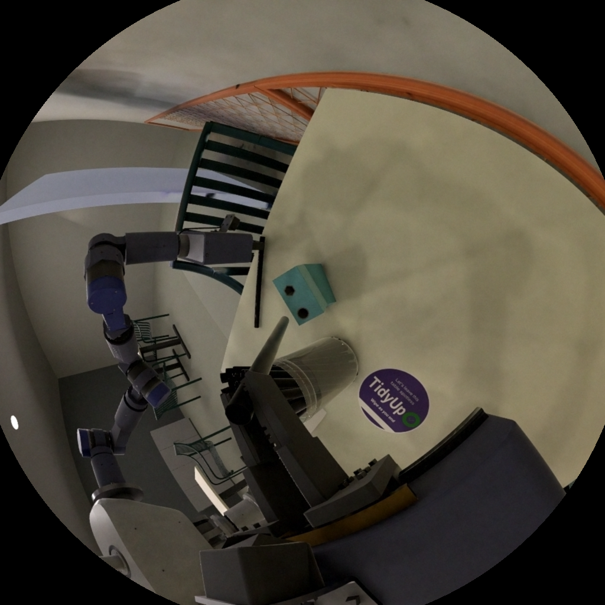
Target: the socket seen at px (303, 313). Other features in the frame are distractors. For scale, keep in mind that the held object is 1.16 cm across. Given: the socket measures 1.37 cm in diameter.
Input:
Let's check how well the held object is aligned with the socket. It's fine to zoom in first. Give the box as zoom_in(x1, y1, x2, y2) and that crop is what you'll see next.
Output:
zoom_in(230, 270, 330, 370)
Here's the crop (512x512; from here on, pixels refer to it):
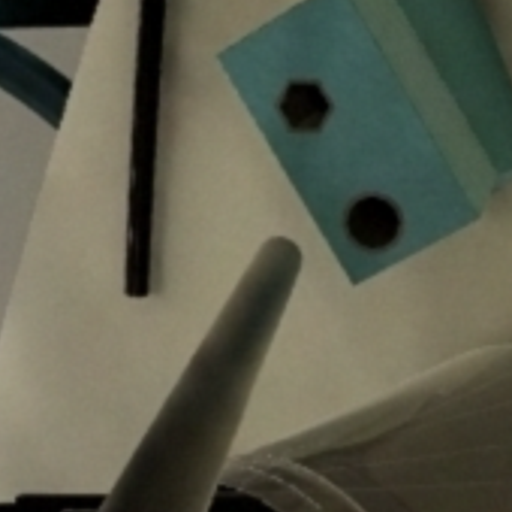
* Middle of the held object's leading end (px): (279, 259)
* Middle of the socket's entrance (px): (373, 222)
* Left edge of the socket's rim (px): (347, 221)
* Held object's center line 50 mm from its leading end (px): (254, 309)
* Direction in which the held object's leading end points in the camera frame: [0.02, -0.12, 0.99]
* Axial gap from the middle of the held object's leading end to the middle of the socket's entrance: 19.4 mm
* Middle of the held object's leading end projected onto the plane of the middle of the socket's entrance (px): (298, 238)

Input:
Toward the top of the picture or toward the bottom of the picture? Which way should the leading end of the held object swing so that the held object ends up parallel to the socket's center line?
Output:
Up

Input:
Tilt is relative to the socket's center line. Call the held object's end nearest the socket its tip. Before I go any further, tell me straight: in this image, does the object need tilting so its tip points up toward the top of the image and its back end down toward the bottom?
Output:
Yes

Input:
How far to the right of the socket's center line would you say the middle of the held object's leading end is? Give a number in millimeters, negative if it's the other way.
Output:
-19.7

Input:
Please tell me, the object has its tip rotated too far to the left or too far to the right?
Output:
Too far to the left.

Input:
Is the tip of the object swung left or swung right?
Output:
It's swung left.

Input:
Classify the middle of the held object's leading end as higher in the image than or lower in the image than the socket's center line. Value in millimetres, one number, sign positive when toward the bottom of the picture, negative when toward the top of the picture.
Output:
5.2

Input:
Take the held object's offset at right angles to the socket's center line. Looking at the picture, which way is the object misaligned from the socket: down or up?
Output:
Down
